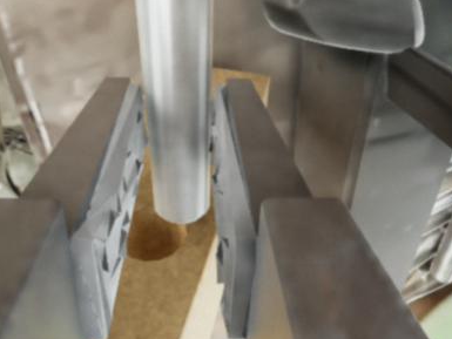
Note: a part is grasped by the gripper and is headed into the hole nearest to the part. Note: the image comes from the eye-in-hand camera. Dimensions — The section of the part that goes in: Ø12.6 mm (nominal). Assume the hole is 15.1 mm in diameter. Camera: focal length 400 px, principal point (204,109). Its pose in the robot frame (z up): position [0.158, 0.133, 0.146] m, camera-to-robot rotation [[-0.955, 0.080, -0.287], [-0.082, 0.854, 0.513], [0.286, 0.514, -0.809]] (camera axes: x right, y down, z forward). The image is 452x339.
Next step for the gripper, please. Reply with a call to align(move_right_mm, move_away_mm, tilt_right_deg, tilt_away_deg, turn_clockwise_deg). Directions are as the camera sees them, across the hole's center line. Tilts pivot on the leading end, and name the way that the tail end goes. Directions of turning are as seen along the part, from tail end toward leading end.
align(-6.6, 3.3, 0, -13, 0)

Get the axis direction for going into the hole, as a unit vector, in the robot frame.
[-0.07, 1.00, 0.00]

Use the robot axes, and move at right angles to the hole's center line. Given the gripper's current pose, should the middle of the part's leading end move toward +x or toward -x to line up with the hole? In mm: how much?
6 mm +x

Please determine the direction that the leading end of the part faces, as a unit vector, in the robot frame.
[-0.03, 0.97, 0.23]
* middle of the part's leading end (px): (182,211)
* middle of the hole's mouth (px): (152,231)
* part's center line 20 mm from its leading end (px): (178,120)
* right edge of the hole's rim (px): (186,229)
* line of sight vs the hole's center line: 41 degrees
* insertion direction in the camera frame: [-0.02, 0.85, 0.53]
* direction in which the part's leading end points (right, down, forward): [0.01, 0.95, 0.32]
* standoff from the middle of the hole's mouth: 9 mm
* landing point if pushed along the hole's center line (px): (182,241)
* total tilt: 13 degrees
